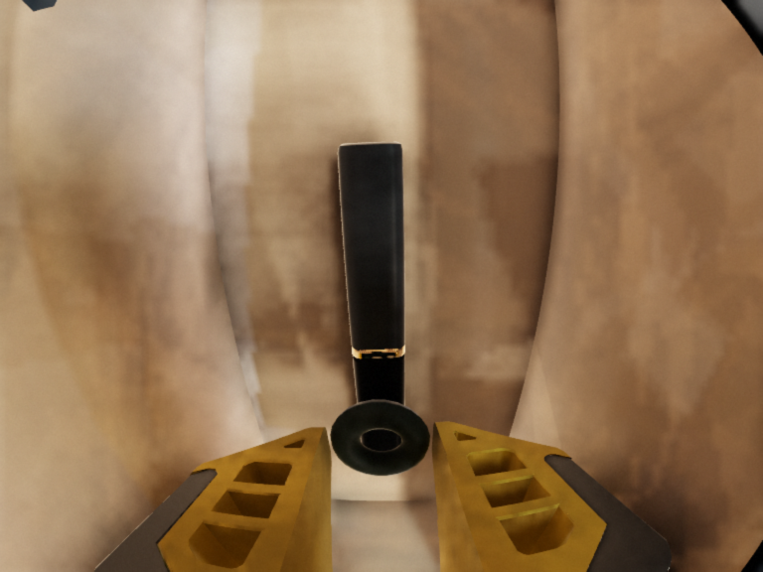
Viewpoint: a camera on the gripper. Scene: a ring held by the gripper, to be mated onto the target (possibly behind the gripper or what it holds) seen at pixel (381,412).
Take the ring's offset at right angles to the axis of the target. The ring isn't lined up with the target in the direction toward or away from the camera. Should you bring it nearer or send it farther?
Farther
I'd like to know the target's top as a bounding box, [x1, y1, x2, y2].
[353, 350, 403, 458]
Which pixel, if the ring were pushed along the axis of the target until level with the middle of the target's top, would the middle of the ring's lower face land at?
[379, 404]
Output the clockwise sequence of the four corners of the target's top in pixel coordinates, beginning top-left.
[353, 351], [403, 350], [402, 457], [363, 458]
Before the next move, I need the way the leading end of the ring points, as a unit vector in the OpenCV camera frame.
[-0.02, -0.36, 0.93]
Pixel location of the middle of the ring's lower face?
[380, 432]
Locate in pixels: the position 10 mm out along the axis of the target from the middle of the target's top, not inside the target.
[381, 436]
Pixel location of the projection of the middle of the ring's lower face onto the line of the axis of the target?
[381, 440]
